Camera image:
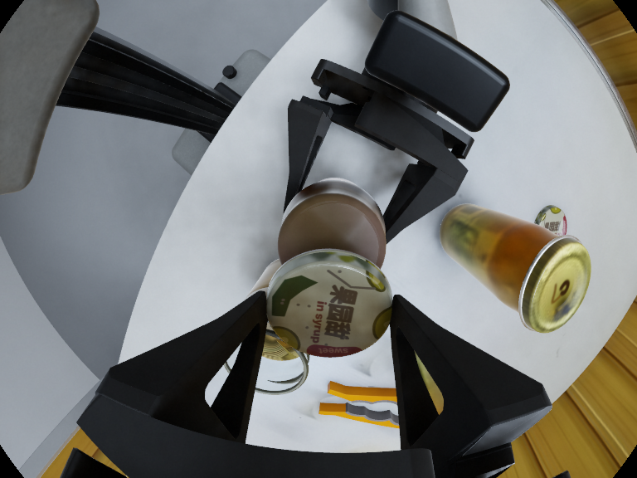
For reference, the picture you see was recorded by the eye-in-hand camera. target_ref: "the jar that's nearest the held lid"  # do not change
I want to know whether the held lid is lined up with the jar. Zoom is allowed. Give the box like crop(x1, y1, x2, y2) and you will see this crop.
crop(240, 180, 500, 440)
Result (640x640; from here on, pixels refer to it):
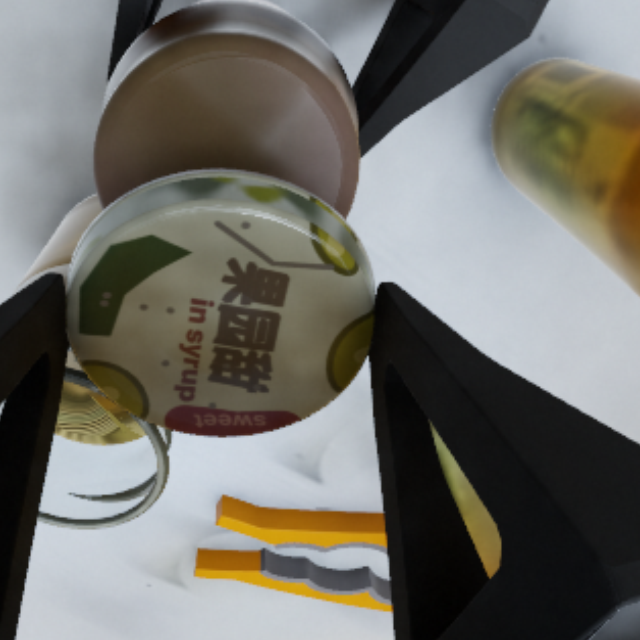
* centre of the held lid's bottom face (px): (220, 305)
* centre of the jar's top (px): (225, 175)
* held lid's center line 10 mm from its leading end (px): (218, 339)
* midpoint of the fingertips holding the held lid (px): (219, 306)
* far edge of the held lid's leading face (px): (211, 410)
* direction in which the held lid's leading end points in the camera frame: [0.06, -0.40, 0.91]
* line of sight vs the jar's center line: 17.5 deg
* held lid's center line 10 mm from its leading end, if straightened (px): (218, 332)
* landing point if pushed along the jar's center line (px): (221, 285)
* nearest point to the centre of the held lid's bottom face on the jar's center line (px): (224, 190)

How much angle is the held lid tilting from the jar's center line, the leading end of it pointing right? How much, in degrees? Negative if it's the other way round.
-0.9

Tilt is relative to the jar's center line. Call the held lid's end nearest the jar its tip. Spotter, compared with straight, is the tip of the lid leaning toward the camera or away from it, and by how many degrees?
Toward the camera, 8.9°

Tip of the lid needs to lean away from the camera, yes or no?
Yes

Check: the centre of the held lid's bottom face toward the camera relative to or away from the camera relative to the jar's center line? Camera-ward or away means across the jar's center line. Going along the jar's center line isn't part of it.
away

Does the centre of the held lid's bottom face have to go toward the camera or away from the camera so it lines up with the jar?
toward
